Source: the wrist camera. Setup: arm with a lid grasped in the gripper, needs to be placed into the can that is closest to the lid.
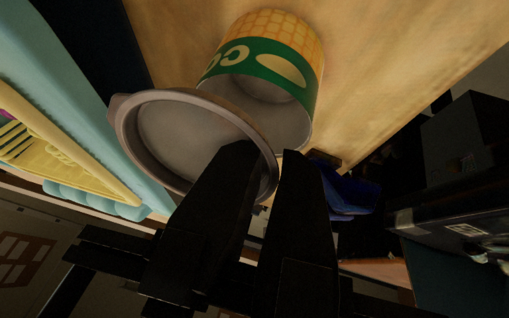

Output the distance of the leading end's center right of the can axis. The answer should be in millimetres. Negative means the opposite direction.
-14.8

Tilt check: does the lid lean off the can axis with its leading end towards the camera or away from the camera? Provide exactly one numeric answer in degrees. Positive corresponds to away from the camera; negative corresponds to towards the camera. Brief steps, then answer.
If it were straight, the lid would be seen about 64° from end-on
It's seen about 54° from end-on
Its rear end leans 64 - 54 = 10° towards the camera, so its leading end points away from the camera
Answer: 10

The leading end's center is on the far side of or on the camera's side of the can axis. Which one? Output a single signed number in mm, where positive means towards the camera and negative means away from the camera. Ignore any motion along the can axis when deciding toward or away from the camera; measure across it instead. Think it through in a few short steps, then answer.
Leading end at [205, 149], can at [250, 122]
Gap along the axis ≈ 30.2 mm
Pushed straight in, it lands at [228, 97]
Its miss has a component of 14.7 px towards the camera
Scale that way ≈ 1.24 px/mm
Offset = 14.7 / 1.24 = 11.9 mm
Answer: 11.9
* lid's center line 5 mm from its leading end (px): [201, 158]
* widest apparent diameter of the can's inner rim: 120 px
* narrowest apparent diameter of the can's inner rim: 74 px
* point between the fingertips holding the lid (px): [272, 164]
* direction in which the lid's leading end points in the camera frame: [0.23, -0.75, 0.62]
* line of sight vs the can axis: 53°
